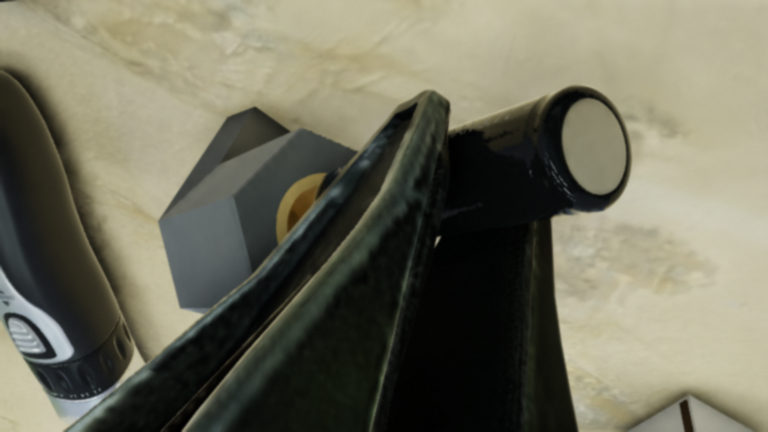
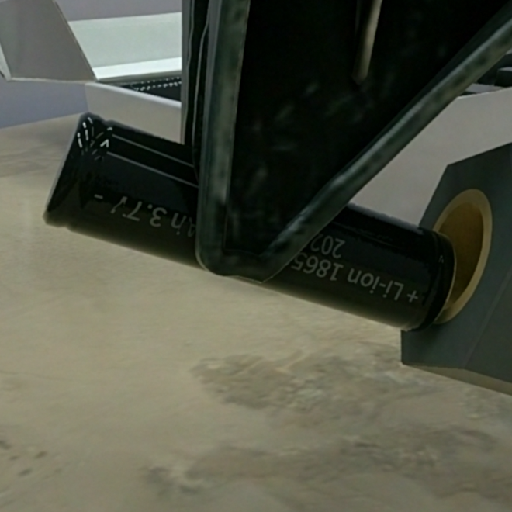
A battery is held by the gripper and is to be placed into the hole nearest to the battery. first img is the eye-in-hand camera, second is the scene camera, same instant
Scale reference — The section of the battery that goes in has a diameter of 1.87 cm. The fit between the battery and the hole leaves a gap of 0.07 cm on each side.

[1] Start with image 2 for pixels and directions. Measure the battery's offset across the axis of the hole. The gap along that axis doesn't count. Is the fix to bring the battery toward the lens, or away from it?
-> Toward the lens, 1.5 mm.
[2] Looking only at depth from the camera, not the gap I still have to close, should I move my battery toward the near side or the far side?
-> Toward the near side.
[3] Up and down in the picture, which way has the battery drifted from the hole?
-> Down
